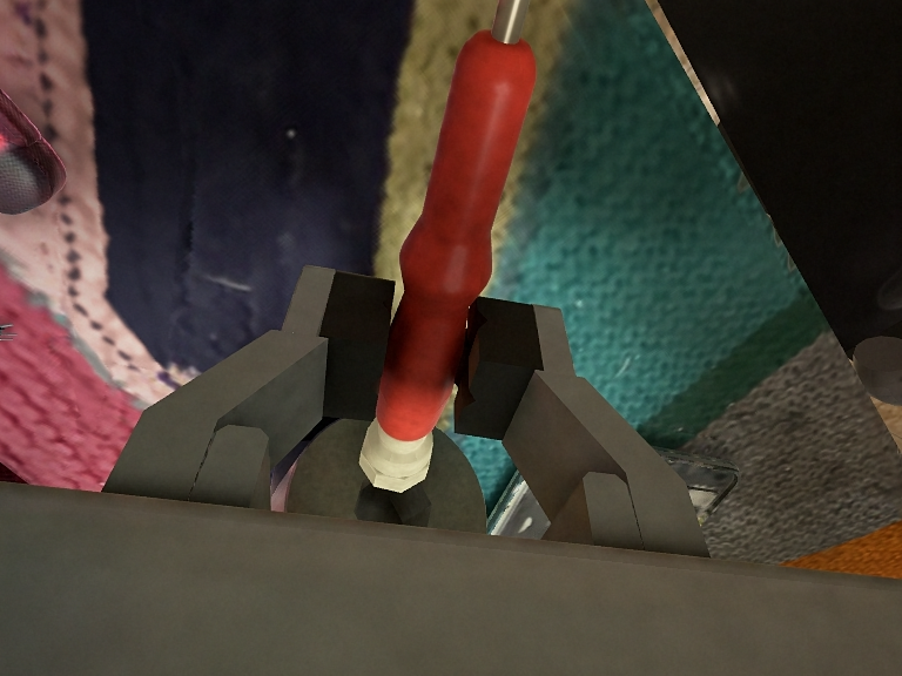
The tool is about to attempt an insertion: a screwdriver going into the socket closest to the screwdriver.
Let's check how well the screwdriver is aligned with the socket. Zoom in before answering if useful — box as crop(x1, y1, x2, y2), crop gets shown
crop(210, 270, 590, 650)
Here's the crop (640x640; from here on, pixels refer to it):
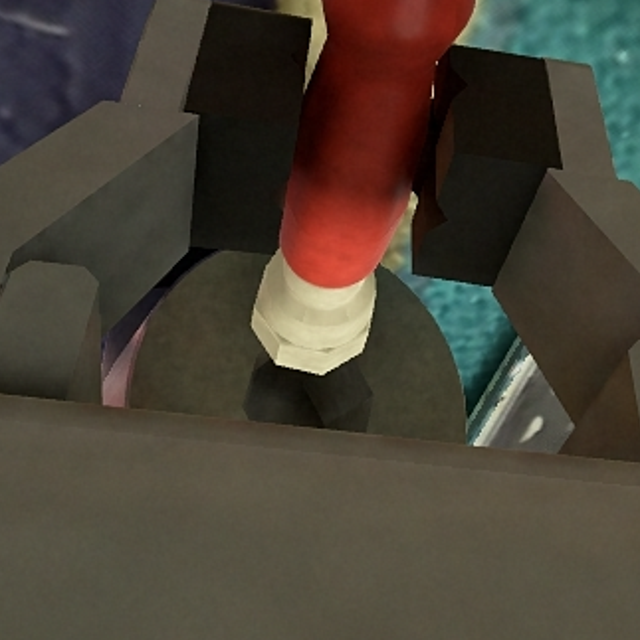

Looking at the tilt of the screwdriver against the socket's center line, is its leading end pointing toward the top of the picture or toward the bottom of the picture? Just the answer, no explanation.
down

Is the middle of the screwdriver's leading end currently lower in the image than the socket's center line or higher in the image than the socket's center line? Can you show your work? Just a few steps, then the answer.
Leading end at x=310, y=321, socket at x=310, y=400
Gap along the axis ≈ 7.9 mm
Pushed straight in, it lands at x=290, y=338
Its miss has a component of 58.8 px toward the top of the picture
Scale that way ≈ 7.2 px/mm
Offset = 58.8 / 7.2 = 8.2 mm
Answer: higher

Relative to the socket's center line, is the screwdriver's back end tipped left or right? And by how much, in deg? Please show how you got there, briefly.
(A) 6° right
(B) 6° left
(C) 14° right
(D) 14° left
Leading end at x=310, y=321
50 mm back along its center line: x=377, y=66
If it were straight, that would be at x=504, y=153
The difference has a component of 119.4 px left
At about 9.9 px/mm, that's 119.4 / 9.9 = 12.1 mm
Its back end leans asin(12.1 / 50) = 14° that way, so its leading end points right
Answer: D
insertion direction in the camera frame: [-0.43, 0.48, 0.76]
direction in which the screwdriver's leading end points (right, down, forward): [-0.20, 0.64, 0.74]
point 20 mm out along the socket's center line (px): x=370, y=359
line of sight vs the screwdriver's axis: 29°
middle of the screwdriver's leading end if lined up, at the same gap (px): x=332, y=385
